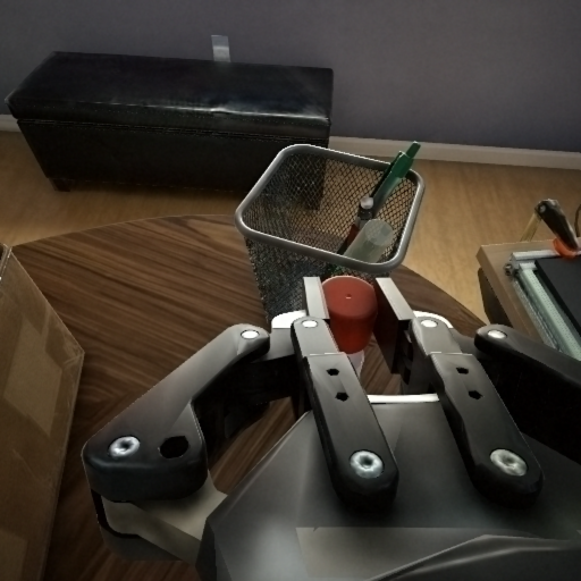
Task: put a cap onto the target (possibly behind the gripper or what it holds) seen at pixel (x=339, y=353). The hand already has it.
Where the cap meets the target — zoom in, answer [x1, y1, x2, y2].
[270, 270, 390, 390]
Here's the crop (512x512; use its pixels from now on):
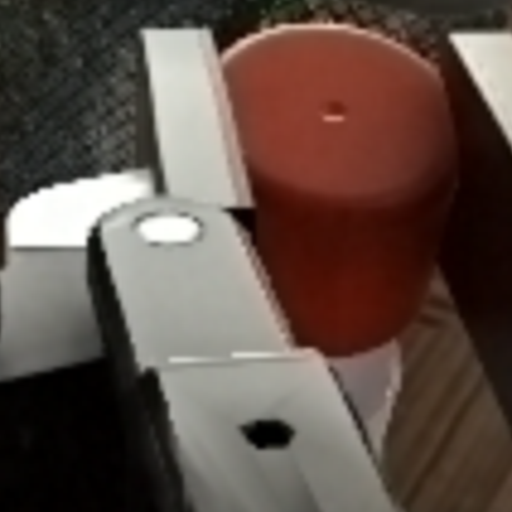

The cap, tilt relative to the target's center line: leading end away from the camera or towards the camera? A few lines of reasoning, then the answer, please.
Leading end at (303,256)
20 mm back along its center line: (330,122)
If it were straight, that would be at (330,137)
The difference has a component of 15.7 px away from the camera
At about 8.32 px/mm, that's 15.7 / 8.32 = 1.9 mm
Its rear end leans asin(1.9 / 20) = 5° that way, so its leading end points towards the camera
=> Towards

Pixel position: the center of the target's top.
(296,356)

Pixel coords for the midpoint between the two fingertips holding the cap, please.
(318,123)

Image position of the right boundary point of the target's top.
(401,383)

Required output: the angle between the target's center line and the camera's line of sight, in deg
32°

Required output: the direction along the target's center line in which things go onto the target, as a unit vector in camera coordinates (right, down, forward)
[-0.03, 0.63, 0.78]

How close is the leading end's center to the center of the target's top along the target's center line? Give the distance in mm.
19.2 mm

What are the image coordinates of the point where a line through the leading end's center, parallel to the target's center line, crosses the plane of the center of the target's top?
(280,352)
